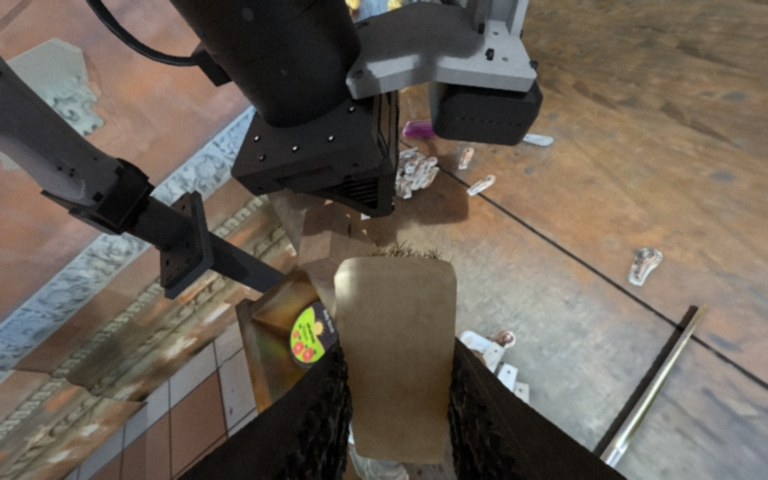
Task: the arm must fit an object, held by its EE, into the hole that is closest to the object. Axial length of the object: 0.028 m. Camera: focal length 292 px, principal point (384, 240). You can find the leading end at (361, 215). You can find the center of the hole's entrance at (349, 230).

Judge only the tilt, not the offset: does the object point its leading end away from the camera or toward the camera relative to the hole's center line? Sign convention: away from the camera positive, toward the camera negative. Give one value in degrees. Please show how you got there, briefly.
If it were straight, the object would be seen about 66° from end-on
It's seen about 66° from end-on
Its tail end leans 66 - 66 = 0°
Answer: 0
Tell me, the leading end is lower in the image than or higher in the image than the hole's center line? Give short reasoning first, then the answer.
Leading end at (361, 215), hole at (349, 230)
Gap along the axis ≈ 12.5 mm
Pushed straight in, it lands at (347, 219)
Its miss has a component of 10.4 px up in the image
Scale that way ≈ 1.27 px/mm
Offset = 10.4 / 1.27 = 8.2 mm
Answer: Higher
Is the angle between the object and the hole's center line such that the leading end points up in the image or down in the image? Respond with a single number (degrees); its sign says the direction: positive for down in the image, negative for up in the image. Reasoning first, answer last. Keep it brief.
Leading end at (361, 215)
10 mm back along its center line: (372, 212)
If it were straight, that would be at (372, 212)
The difference has a component of 0.1 px down in the image
At about 1.32 px/mm, that's 0.1 / 1.32 = 0.1 mm
Its tail end leans asin(0.1 / 10) = 1° that way, so its leading end points up in the image
Answer: -1
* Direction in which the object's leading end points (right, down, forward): [-0.90, 0.23, 0.36]
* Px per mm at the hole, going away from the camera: 0.6
